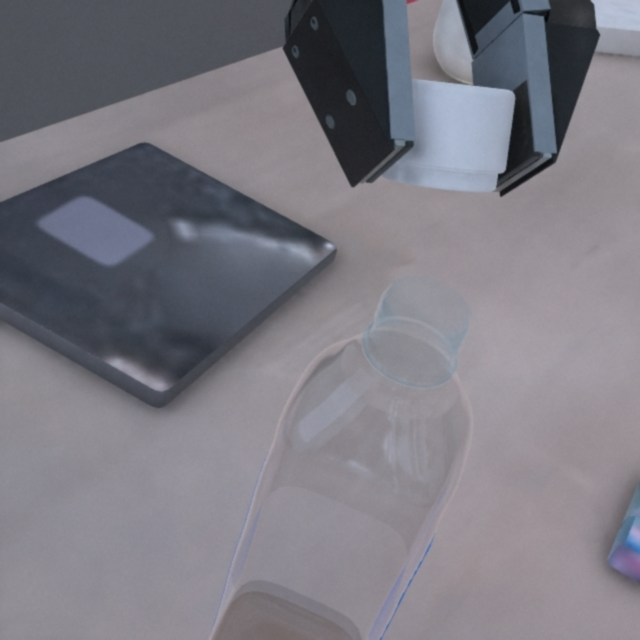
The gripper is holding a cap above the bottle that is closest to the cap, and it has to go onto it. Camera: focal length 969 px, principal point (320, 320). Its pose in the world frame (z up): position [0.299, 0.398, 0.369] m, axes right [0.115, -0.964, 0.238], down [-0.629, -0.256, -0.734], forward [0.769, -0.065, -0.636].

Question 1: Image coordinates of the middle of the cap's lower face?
(437, 182)
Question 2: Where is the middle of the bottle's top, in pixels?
(426, 310)
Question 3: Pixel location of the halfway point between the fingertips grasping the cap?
(450, 165)
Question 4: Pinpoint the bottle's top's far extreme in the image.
(436, 284)
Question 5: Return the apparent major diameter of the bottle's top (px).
95
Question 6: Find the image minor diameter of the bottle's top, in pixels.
56
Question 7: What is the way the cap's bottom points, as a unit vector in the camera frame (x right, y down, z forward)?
[-0.11, 0.96, 0.25]
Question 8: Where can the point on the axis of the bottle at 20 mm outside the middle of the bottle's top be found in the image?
(449, 255)
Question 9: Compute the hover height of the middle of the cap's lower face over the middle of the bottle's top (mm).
41
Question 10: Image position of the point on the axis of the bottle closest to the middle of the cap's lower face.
(476, 189)
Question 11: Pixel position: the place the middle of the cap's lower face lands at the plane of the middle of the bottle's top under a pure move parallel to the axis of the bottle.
(391, 304)
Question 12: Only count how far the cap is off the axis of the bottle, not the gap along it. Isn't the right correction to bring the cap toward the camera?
No
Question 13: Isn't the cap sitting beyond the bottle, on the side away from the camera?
No
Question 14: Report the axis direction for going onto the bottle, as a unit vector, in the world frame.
[0.00, 0.00, -1.00]
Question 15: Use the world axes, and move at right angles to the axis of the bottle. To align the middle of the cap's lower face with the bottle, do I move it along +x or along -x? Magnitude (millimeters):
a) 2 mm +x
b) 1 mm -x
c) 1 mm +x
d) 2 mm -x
a
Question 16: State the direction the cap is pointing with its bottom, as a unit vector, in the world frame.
[-0.42, -0.16, -0.89]
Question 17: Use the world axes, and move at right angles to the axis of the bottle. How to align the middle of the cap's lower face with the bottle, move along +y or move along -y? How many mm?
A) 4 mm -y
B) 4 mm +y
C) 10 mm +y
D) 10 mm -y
D
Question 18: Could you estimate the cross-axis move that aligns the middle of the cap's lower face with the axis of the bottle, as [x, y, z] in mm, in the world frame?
[1.8, -10.3, 0.0]
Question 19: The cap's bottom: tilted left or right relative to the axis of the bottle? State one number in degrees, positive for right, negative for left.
13
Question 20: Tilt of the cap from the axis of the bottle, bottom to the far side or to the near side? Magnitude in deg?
23° to the near side
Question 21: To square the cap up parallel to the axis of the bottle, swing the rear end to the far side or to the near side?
near side
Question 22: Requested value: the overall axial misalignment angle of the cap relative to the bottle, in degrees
27
